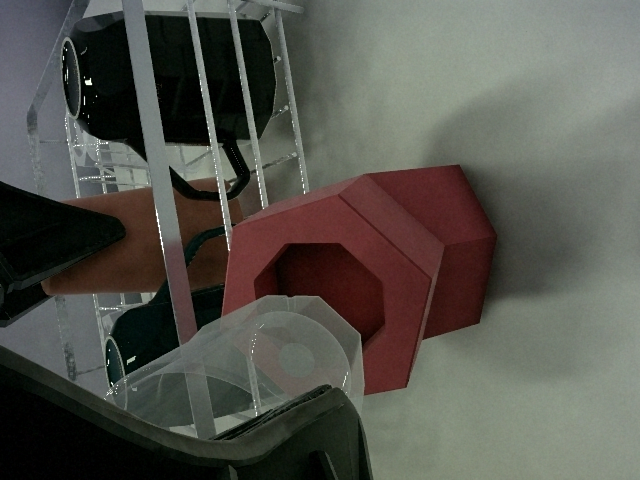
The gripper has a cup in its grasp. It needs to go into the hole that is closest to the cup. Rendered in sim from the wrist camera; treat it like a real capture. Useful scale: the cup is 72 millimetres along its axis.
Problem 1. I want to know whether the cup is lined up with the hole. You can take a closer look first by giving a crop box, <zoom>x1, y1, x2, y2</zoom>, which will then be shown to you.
<zoom>170, 90, 490, 410</zoom>
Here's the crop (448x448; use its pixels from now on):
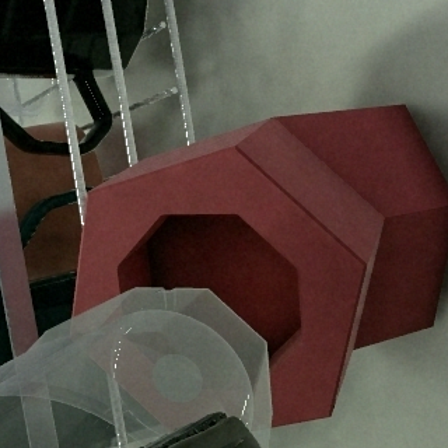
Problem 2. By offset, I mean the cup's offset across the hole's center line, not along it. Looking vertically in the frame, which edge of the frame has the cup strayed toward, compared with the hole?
The bottom edge
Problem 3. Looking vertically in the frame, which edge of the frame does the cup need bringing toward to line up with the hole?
The top edge
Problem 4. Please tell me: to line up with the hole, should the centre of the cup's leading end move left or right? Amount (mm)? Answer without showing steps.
3 mm left
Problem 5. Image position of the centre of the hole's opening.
[207, 304]
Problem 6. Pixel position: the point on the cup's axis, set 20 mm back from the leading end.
[152, 412]
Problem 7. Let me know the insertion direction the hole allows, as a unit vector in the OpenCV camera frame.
[0.29, -0.27, 0.92]
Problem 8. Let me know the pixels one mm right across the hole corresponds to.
3.5
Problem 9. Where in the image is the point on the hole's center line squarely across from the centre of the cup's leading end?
[169, 352]
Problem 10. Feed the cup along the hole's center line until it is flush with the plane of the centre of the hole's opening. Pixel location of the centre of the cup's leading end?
[217, 323]
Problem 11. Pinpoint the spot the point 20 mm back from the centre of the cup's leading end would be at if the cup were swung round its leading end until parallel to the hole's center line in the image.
[152, 413]
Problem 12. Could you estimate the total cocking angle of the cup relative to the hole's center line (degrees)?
0.7
